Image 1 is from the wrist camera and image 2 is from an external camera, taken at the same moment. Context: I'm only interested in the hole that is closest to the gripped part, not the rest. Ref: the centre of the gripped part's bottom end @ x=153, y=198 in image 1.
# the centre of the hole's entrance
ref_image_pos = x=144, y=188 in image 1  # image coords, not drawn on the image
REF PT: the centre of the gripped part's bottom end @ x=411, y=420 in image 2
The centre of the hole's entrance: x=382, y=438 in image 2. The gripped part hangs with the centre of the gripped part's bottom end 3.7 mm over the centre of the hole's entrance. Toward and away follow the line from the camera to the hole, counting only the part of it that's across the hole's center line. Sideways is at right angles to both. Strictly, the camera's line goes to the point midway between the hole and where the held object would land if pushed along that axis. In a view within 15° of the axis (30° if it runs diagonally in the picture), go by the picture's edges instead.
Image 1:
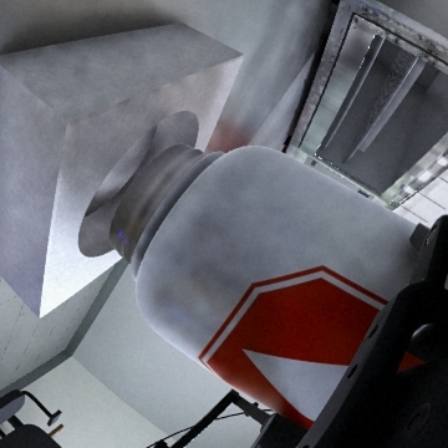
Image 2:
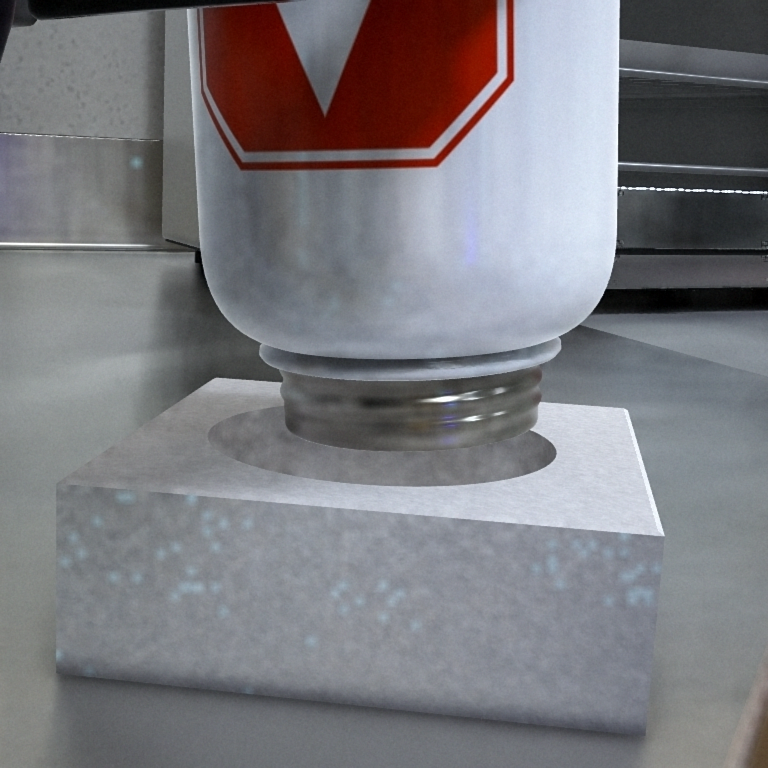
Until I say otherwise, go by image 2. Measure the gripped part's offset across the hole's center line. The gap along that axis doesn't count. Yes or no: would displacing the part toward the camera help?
Yes
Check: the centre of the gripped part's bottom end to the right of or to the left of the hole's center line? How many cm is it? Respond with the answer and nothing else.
Right, 0.63 cm
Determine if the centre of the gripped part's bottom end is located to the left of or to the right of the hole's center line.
Right
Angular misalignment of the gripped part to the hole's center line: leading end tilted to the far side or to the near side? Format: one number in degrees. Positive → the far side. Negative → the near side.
0.5
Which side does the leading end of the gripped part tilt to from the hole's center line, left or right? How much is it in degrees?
Right, 4.3°
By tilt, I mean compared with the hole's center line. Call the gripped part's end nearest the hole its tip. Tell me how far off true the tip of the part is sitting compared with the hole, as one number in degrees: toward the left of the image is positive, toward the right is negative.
-4.3°
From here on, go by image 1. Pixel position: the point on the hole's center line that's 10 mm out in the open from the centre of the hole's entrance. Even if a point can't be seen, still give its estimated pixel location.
x=162, y=201
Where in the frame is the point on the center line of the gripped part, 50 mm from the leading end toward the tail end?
x=247, y=260
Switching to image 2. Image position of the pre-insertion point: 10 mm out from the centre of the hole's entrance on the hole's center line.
x=384, y=395
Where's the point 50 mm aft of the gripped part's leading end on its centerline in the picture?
x=406, y=198
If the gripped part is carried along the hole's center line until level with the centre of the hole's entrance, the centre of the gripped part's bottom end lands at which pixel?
x=410, y=436
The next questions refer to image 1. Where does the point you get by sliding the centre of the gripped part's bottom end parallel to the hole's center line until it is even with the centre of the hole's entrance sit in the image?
x=146, y=193
